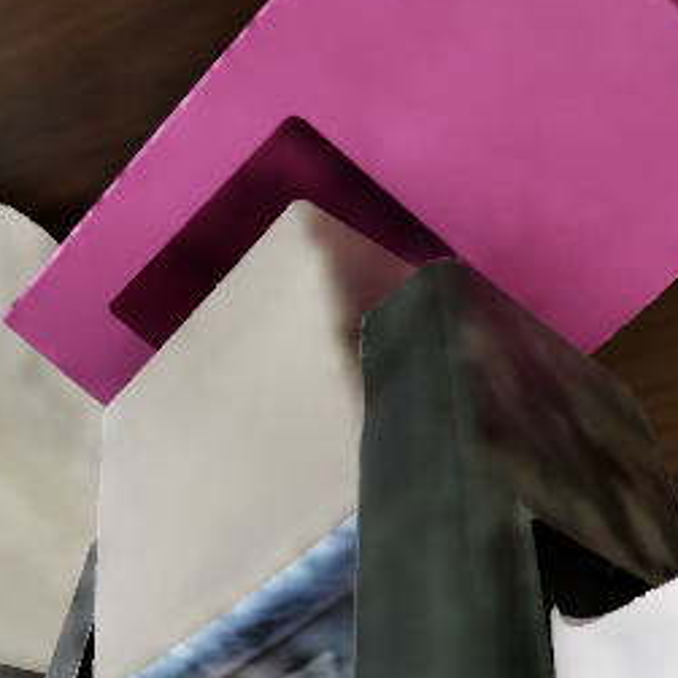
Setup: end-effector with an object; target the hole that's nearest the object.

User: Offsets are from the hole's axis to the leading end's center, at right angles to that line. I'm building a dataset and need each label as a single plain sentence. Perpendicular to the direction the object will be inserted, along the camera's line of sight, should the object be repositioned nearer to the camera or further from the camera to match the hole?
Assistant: It should be repositioned nearer to the camera.
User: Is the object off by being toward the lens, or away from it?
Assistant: Away from the lens, 1.3 mm.
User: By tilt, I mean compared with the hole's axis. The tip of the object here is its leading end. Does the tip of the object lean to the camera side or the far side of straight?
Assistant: It leans to the camera side, by 6°.
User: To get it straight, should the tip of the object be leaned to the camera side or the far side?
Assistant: Lean it 6° to the far side.
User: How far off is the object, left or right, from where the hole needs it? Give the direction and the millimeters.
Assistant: 2.0 mm right
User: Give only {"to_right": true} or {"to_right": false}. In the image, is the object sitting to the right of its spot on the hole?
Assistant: {"to_right": true}
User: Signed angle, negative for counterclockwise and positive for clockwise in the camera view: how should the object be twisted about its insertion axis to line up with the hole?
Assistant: 2°
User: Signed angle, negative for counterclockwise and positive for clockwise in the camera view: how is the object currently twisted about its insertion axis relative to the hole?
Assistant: -2°
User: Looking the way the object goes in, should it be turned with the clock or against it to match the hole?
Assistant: With it
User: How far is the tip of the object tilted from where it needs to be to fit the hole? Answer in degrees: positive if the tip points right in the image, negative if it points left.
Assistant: -18°
